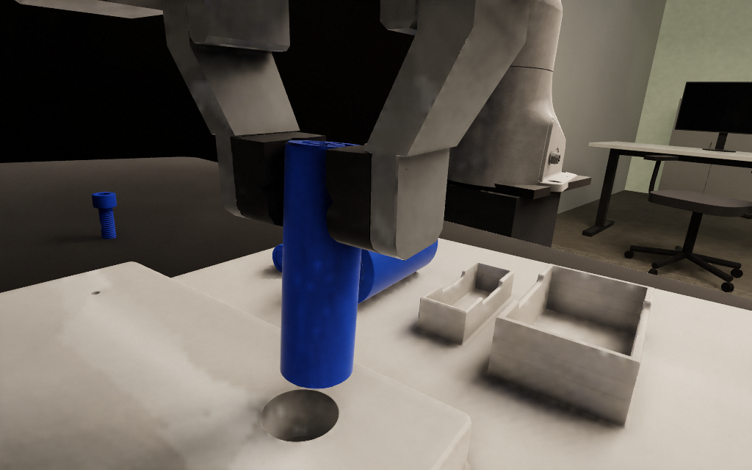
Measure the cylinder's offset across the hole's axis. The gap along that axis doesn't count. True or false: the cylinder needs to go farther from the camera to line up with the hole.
False

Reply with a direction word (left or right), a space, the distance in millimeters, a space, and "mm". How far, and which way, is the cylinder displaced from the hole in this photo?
right 3.5 mm

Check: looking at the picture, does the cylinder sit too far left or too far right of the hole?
Too far right
